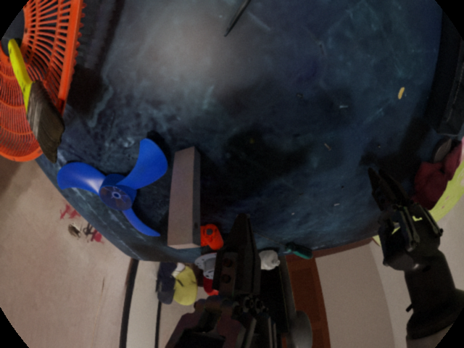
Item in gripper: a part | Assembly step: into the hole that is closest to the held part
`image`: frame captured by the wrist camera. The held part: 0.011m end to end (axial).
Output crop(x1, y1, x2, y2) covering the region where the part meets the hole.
crop(170, 180, 270, 280)
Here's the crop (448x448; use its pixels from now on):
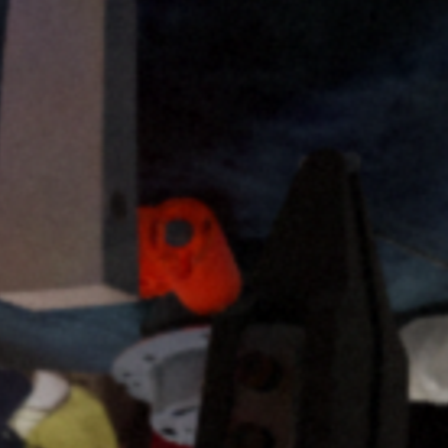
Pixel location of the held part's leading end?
(300, 176)
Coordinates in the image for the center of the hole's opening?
(119, 207)
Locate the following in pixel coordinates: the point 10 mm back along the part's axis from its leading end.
(355, 160)
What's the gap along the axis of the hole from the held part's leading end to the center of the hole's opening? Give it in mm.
34 mm
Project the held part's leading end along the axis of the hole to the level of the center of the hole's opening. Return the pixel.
(122, 205)
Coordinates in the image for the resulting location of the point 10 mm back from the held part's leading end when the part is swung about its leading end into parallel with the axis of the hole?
(356, 165)
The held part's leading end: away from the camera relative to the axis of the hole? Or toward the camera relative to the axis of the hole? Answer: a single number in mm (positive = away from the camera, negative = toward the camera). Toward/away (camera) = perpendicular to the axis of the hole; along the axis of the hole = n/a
+2
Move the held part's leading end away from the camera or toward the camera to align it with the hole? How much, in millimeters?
Toward, 2 mm
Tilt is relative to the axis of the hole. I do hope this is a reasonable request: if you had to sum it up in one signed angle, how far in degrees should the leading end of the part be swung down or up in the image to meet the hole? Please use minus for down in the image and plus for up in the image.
+5°
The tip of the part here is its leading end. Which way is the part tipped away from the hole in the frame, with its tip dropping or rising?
dropping
